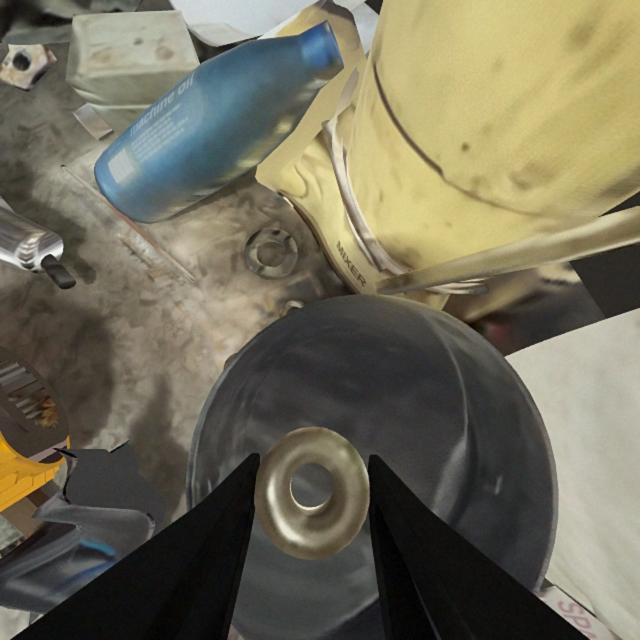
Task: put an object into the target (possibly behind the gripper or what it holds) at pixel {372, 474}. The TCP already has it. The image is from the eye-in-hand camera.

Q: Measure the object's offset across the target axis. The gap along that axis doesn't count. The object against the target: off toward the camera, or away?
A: toward the camera
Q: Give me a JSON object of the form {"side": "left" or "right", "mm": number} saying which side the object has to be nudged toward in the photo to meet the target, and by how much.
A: {"side": "right", "mm": 24}
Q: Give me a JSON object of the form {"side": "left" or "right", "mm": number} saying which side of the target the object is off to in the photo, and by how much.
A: {"side": "left", "mm": 24}
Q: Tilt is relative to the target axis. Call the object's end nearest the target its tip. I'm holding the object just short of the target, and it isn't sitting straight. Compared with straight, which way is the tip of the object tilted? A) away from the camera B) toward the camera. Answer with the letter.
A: A
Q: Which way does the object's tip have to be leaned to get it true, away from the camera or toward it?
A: Toward
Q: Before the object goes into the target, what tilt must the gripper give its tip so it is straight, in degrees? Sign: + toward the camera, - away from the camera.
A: +10°
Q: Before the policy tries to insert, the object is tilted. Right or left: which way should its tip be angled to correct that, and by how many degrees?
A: Right, 3 degrees
